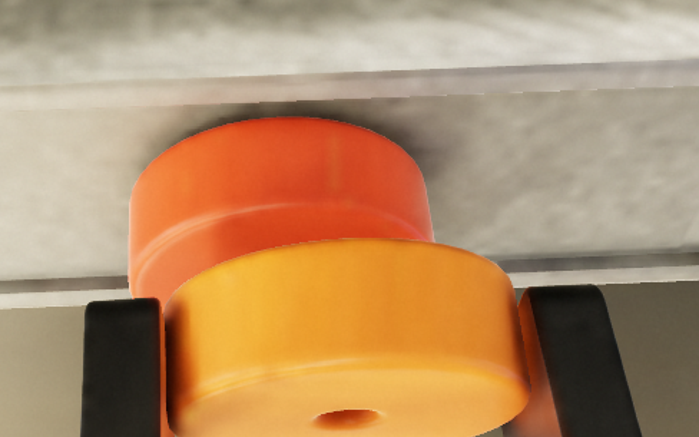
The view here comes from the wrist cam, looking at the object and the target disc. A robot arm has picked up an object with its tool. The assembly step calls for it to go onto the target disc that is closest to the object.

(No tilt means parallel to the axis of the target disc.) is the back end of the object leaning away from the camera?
yes
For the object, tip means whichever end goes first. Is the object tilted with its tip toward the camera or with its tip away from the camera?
It's tilted 8° with its tip toward the camera.
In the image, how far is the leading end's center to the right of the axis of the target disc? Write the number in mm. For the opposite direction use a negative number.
5
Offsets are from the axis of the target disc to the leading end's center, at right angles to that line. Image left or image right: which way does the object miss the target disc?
Image right
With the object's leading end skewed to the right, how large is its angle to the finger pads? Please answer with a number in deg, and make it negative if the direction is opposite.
0
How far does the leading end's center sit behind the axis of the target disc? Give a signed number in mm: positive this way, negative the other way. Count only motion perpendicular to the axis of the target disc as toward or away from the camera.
-12
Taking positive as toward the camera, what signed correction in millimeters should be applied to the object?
-12 mm
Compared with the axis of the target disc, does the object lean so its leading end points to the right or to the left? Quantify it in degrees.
0°
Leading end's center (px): (336, 301)
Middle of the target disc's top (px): (283, 289)
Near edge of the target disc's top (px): (274, 207)
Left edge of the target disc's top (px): (129, 300)
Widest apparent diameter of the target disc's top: 310 px
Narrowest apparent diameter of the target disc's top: 147 px
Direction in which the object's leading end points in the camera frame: [-0.05, -0.86, 0.50]
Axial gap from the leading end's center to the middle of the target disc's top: 8 mm
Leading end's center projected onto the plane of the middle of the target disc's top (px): (330, 230)
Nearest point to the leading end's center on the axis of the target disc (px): (287, 357)
